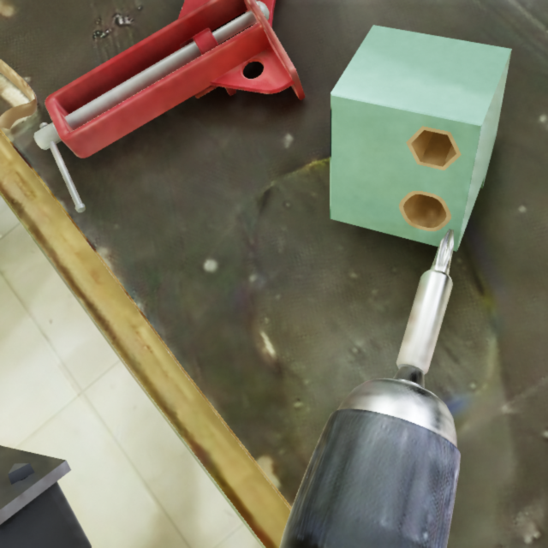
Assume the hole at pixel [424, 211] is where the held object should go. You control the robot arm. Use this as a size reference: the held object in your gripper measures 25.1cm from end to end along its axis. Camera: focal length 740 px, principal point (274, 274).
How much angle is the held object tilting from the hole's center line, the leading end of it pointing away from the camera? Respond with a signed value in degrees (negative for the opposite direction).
-12.7
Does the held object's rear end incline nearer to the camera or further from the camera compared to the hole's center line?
further
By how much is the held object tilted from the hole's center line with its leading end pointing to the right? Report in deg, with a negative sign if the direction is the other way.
-4.7
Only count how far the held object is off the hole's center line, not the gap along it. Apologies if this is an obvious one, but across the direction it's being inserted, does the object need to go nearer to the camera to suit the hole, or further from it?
nearer
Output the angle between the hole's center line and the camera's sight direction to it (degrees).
44.4°
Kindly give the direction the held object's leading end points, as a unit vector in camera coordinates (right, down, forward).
[0.33, -0.85, 0.42]
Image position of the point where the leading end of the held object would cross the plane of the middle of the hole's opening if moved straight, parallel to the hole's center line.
(453, 223)
